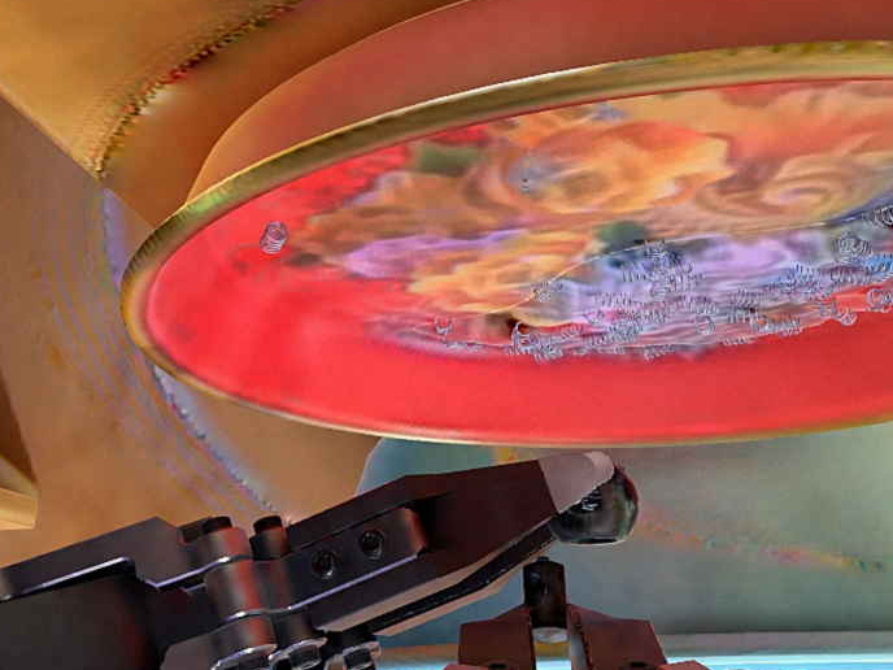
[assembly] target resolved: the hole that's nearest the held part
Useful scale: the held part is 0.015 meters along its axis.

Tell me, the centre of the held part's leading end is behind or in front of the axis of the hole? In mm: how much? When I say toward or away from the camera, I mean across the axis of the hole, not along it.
behind, 8.4 mm

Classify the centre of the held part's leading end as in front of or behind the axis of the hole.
behind

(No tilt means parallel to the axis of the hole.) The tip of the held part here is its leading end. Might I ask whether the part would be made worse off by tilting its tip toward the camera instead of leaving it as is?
No

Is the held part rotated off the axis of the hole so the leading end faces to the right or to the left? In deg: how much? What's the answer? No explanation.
left, 0.6°

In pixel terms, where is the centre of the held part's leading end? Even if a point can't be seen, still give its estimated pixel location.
(542, 558)

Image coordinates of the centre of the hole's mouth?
(593, 541)

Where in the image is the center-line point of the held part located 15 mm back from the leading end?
(547, 633)

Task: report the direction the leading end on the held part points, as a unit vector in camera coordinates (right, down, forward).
[0.00, -0.84, 0.55]

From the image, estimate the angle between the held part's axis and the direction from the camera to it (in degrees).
68.3°

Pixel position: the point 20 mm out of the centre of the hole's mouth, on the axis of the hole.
(600, 651)

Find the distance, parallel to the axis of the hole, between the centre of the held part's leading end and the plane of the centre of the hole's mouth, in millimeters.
2.0 mm

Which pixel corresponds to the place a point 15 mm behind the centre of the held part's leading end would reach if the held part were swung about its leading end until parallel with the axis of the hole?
(547, 637)

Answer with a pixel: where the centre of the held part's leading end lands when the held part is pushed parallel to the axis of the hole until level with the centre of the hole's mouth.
(542, 548)
